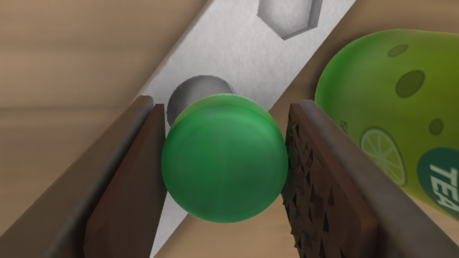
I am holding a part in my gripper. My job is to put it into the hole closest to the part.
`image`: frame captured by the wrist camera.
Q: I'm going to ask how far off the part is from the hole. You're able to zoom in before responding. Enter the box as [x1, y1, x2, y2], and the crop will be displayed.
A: [90, 20, 310, 240]
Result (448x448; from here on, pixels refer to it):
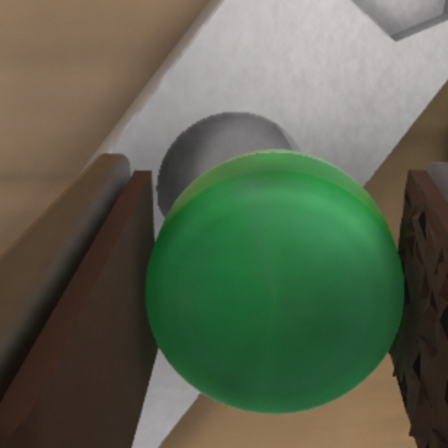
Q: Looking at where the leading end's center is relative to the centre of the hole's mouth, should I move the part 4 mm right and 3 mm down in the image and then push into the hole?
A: No. Swing the part's tail end 14° right, pivoting on its leading end. Then make that move, and guide it straight in.
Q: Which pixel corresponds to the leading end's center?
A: (275, 258)
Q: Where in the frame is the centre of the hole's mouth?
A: (234, 189)
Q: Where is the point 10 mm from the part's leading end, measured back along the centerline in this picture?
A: (275, 286)
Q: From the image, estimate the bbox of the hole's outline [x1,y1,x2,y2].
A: [156, 111, 308, 262]
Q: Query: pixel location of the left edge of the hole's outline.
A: (156, 193)
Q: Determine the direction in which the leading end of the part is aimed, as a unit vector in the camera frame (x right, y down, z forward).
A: [-0.01, -0.28, 0.96]
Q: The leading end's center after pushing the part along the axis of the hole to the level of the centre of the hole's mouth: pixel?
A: (214, 177)
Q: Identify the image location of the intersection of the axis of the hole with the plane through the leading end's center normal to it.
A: (304, 274)
